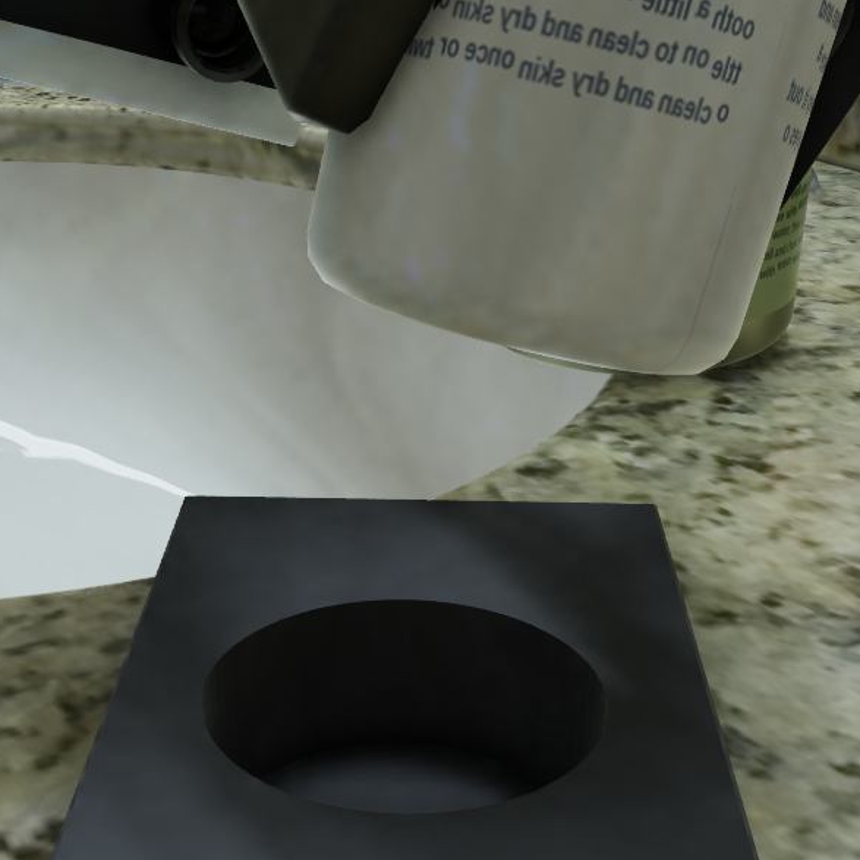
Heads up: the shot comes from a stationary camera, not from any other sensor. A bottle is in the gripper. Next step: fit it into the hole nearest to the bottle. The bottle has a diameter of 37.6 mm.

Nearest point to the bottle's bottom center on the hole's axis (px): x=409, y=335
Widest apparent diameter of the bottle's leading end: 414 px
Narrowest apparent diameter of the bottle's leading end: 43 px
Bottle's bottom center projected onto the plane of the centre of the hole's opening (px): x=489, y=683
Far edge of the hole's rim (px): x=411, y=599
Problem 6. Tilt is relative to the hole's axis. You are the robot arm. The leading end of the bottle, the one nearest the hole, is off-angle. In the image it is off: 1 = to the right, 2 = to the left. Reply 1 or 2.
2
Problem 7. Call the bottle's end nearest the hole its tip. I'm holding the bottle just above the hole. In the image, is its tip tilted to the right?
No
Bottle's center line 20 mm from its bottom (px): x=573, y=83
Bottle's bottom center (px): x=508, y=327
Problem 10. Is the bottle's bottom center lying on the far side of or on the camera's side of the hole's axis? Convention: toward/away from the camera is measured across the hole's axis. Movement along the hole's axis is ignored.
Far side
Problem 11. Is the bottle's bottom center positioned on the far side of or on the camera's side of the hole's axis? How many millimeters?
Far side, 2.6 mm
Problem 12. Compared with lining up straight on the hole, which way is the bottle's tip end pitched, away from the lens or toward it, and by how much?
Toward the lens, 11°
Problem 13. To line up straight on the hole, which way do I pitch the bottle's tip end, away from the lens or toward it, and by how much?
Away from the lens, 11°
